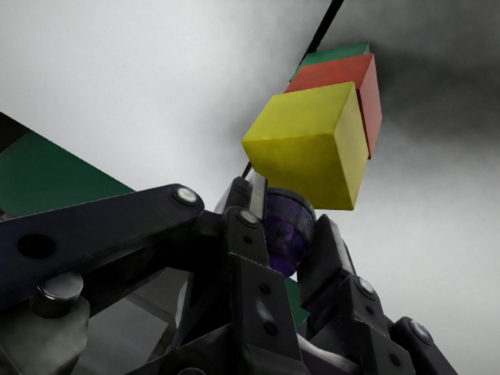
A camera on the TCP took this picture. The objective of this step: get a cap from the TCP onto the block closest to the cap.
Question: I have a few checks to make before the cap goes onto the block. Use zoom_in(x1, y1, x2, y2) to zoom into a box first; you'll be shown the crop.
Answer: zoom_in(220, 60, 430, 270)
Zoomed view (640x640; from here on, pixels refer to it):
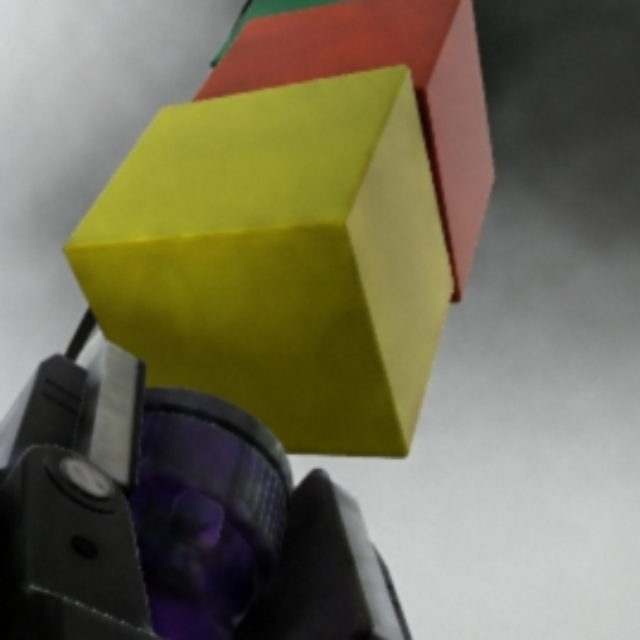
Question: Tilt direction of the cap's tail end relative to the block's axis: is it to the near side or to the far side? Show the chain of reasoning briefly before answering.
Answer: If it were straight, the cap would be seen about 54° from end-on
It's seen about 47° from end-on
Its tail end leans 54 - 47 = 7° to the near side, so its leading end points to the far side
Final answer: near side
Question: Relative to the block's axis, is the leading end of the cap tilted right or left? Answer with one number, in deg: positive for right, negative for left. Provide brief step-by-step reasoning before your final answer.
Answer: Leading end at [182, 467]
20 mm back along its center line: [152, 574]
If it were straight, that would be at [132, 576]
The difference has a component of 17.1 px right
At about 7.6 px/mm, that's 17.1 / 7.6 = 2.3 mm
Its tail end leans asin(2.3 / 20) = 7° that way, so its leading end points left
Final answer: -7
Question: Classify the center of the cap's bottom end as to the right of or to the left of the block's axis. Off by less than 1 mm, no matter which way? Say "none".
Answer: none
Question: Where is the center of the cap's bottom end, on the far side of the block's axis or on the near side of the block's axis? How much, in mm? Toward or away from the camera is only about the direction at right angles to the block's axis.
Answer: 6.2 mm to the near side
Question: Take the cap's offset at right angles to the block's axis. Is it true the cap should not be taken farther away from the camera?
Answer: No
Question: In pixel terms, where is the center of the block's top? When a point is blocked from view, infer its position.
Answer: [234, 355]
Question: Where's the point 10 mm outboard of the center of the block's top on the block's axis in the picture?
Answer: [215, 395]
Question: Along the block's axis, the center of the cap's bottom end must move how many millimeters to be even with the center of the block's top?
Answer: 30.7 mm
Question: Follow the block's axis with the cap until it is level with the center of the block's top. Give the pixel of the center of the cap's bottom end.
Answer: [245, 332]
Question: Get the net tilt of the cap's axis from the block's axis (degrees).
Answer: 9
